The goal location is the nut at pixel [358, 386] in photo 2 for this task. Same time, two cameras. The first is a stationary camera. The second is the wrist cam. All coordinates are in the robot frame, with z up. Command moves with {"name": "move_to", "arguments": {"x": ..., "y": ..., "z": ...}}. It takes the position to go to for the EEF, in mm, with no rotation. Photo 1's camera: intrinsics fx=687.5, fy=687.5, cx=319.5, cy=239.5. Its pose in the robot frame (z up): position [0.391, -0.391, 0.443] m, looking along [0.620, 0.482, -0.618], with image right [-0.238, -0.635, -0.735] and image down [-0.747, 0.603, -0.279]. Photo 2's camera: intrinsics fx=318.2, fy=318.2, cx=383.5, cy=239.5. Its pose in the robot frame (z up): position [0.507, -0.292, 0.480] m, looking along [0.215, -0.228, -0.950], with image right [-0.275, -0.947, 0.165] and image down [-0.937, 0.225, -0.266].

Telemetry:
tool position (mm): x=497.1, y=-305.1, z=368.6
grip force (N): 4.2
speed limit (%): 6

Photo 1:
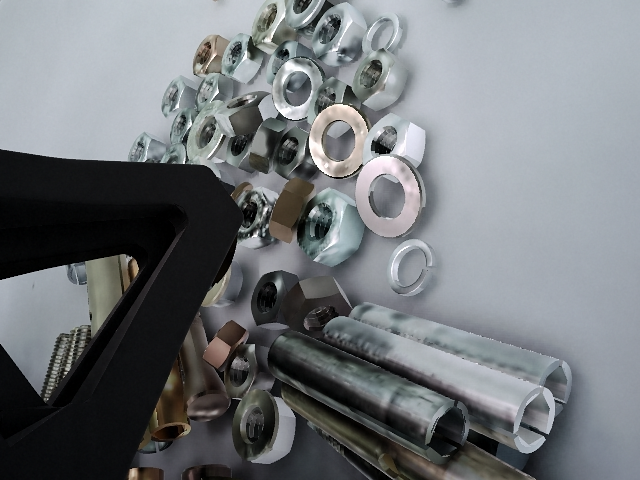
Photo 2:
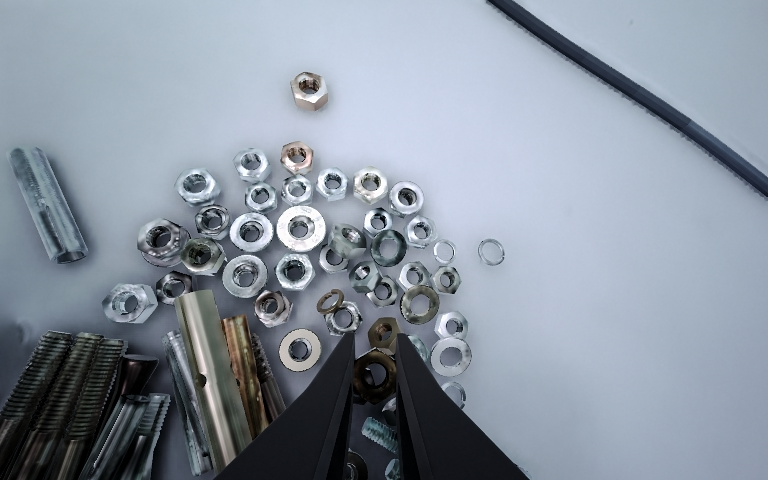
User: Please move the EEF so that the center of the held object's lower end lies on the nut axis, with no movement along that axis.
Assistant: {"name": "move_to", "arguments": {"x": 492.1, "y": -299.4, "z": 368.6}}

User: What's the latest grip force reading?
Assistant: 4.2 N
